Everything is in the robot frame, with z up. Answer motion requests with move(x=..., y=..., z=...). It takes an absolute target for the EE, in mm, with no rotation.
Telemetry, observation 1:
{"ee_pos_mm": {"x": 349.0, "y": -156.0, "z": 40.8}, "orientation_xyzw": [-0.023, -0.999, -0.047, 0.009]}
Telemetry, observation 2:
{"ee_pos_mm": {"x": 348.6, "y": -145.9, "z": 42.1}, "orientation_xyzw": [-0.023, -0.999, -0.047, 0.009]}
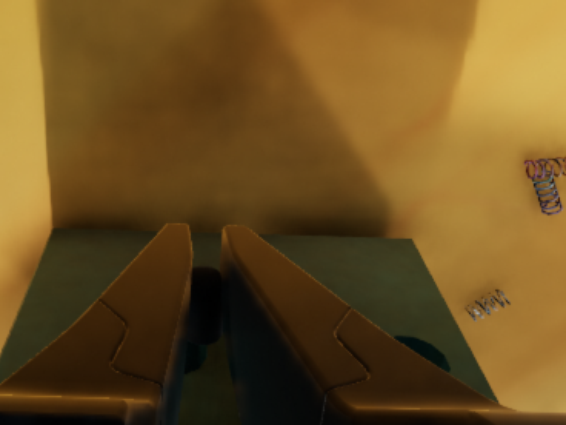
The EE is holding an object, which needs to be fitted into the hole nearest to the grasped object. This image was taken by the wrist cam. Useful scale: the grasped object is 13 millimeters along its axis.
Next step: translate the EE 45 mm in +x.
move(x=393.6, y=-145.9, z=42.1)
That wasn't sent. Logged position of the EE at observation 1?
{"x": 349.0, "y": -156.0, "z": 40.8}
